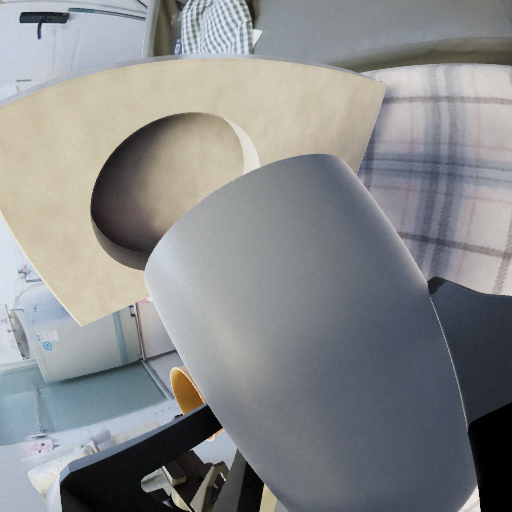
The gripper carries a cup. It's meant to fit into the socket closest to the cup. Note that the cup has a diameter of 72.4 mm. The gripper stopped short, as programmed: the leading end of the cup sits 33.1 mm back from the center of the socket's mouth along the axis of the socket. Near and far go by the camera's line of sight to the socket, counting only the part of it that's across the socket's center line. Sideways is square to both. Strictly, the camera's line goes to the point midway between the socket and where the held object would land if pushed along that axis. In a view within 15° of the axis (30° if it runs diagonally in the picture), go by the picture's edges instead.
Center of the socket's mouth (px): (183, 203)
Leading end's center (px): (254, 238)
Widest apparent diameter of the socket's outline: 184 px
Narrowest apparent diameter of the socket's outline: 142 px
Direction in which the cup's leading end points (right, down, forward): [-0.49, -0.83, 0.26]
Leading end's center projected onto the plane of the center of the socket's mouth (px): (208, 187)
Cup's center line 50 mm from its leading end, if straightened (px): (367, 364)
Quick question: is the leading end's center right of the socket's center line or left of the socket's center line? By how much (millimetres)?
Right, 11.6 mm
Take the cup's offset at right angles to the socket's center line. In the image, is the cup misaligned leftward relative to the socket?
No
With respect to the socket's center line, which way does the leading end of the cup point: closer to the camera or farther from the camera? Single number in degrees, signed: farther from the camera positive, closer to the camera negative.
-15
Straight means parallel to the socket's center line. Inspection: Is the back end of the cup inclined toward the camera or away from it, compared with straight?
The back end is inclined 15° away from the camera.
